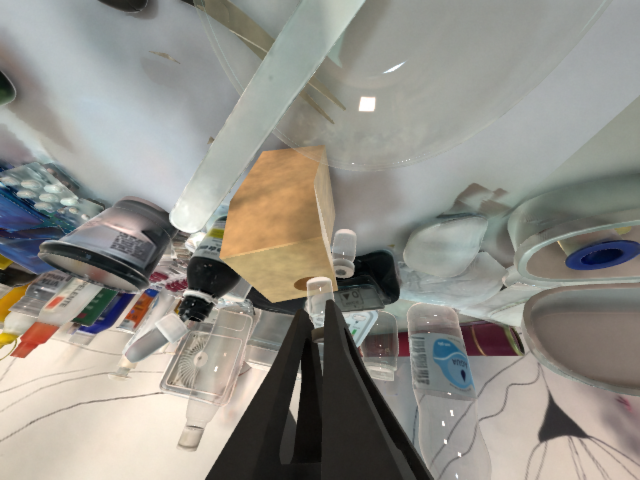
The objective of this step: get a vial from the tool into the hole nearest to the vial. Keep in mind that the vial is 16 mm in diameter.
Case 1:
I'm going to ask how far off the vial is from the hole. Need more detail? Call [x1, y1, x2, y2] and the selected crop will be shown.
[260, 240, 360, 340]
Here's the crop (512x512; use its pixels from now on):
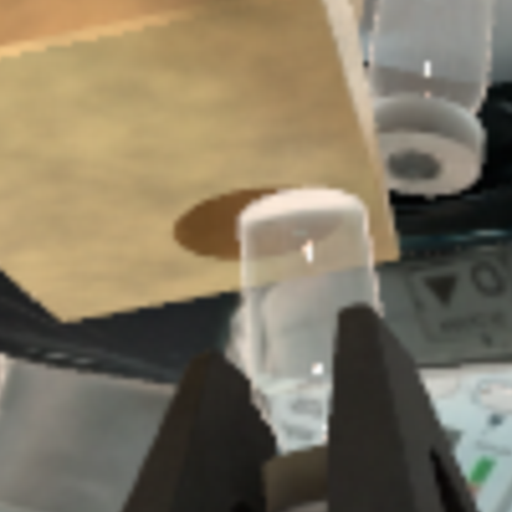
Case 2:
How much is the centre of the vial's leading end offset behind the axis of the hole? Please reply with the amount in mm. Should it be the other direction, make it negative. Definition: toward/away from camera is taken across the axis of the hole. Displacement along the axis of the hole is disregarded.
-1.8
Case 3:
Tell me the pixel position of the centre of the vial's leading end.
[302, 218]
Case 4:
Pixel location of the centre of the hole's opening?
[258, 225]
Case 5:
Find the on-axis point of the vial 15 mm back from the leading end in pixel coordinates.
[315, 335]
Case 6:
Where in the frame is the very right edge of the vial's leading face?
[365, 211]
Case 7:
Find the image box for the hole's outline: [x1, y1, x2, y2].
[173, 187, 342, 259]
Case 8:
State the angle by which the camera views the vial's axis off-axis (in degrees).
64
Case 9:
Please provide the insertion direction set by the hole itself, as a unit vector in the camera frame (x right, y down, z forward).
[-0.12, -0.80, 0.58]
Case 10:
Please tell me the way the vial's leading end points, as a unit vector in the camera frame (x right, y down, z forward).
[-0.11, -0.79, 0.60]
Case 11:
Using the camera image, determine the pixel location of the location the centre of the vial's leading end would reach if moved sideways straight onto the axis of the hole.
[258, 229]
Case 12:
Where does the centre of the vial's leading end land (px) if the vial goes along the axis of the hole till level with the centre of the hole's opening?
[301, 214]
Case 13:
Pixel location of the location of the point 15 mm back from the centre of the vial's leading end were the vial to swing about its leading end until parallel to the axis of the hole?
[317, 336]
